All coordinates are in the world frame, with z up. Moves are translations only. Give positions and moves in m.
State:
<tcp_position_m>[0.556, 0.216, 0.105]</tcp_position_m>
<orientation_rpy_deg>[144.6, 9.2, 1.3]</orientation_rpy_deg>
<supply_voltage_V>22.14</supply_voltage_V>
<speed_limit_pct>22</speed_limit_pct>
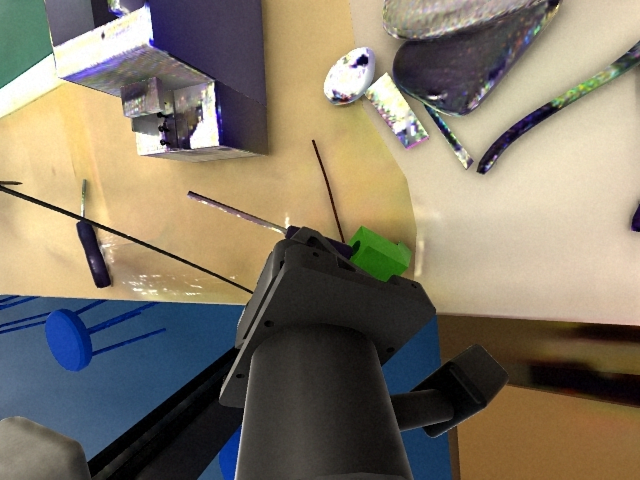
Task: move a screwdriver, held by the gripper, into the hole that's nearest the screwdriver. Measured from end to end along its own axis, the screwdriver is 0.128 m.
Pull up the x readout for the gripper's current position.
0.556

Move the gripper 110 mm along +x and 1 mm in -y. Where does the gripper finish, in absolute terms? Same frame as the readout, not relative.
[0.666, 0.215, 0.105]
